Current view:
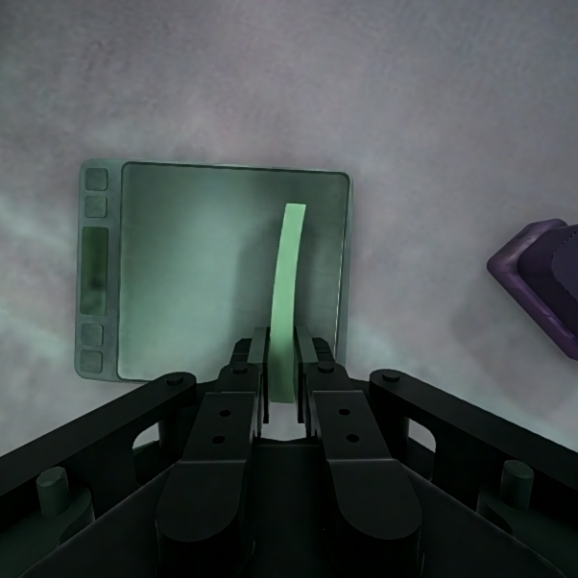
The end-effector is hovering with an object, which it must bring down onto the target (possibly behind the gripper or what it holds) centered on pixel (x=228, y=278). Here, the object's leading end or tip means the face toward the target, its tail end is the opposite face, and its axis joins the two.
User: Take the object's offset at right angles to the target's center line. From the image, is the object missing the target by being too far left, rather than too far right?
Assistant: No
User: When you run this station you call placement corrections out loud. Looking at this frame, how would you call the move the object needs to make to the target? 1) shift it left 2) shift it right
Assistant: 1
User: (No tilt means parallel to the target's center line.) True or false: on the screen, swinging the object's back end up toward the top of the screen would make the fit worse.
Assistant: False
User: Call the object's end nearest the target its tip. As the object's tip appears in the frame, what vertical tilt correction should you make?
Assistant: Tip tilted down
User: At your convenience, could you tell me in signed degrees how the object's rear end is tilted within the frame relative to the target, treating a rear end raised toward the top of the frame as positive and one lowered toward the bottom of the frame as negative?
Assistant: -4°
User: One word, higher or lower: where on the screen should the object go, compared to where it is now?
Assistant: higher
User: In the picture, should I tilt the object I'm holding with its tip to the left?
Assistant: No
